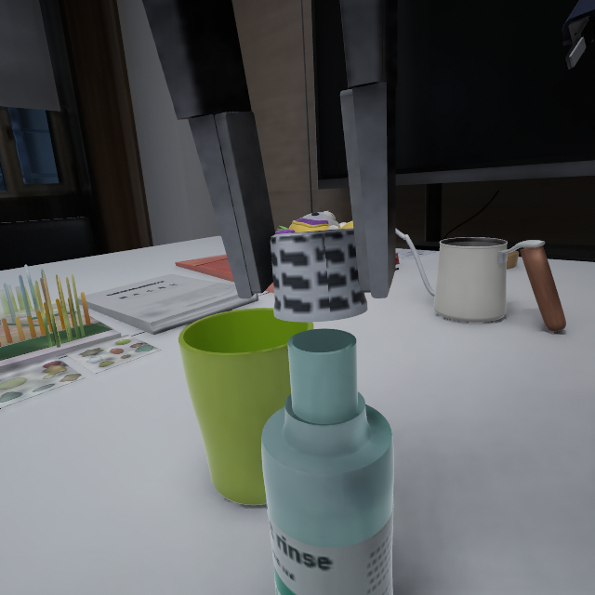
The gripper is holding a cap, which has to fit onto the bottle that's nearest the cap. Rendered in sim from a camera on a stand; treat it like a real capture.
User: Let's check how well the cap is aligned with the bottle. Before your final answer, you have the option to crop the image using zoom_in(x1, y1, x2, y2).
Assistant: zoom_in(240, 160, 470, 390)
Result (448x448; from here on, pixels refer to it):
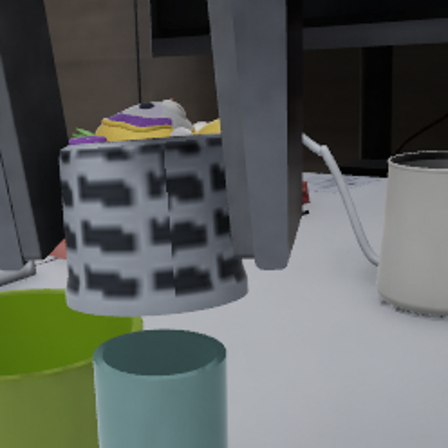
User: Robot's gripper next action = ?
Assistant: Swing the cap's top 6 deg toward the camera, pivoting on its lower end. Move the cap 3.4 mm toward the camera. Then push it straight on.
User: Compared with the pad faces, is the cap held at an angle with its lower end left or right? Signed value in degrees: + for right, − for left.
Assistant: 1
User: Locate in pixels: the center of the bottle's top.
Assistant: [159, 352]
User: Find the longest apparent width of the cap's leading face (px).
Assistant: 181 px
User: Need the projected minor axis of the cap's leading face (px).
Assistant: 38 px
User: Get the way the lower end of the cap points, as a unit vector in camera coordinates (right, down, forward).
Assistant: [0.08, 0.98, 0.17]
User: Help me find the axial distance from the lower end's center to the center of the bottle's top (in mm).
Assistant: 7.9 mm
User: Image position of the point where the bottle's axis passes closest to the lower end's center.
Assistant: [157, 302]
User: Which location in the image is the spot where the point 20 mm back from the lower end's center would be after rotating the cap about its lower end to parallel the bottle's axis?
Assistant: [150, 162]
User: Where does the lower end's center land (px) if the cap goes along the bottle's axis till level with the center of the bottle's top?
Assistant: [159, 344]
